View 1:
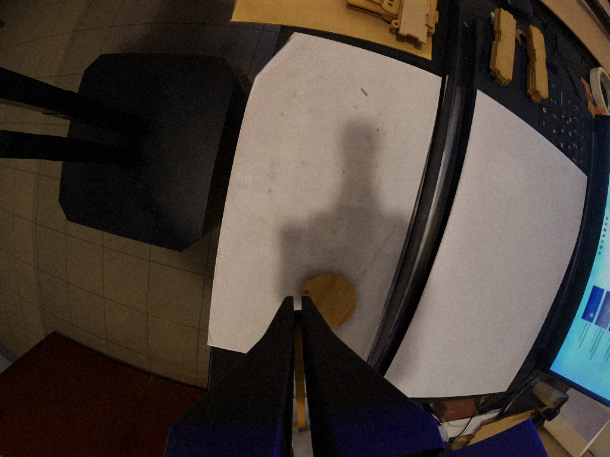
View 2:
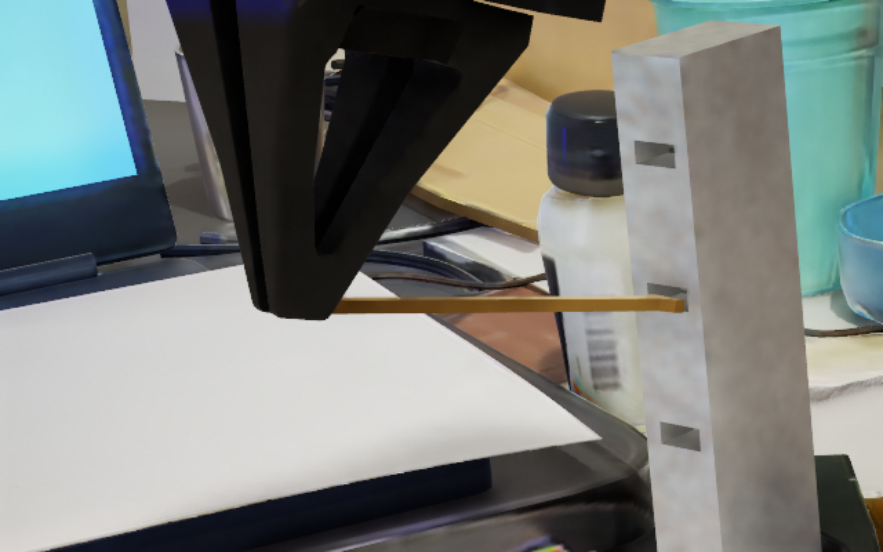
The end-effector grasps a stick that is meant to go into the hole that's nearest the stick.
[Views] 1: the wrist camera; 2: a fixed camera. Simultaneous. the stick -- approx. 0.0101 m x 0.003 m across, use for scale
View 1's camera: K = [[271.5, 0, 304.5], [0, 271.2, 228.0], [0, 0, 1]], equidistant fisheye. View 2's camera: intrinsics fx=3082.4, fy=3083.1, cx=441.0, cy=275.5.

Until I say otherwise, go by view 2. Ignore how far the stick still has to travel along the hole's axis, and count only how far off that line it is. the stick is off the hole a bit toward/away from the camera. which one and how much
toward, 3 mm
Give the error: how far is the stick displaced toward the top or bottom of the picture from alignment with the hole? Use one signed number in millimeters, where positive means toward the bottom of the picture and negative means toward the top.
+2 mm
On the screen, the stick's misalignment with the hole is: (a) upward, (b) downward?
(b) downward
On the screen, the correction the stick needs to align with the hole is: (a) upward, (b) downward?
(a) upward
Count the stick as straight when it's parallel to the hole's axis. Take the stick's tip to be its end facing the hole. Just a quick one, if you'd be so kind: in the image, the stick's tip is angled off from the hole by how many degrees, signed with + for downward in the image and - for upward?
+15°
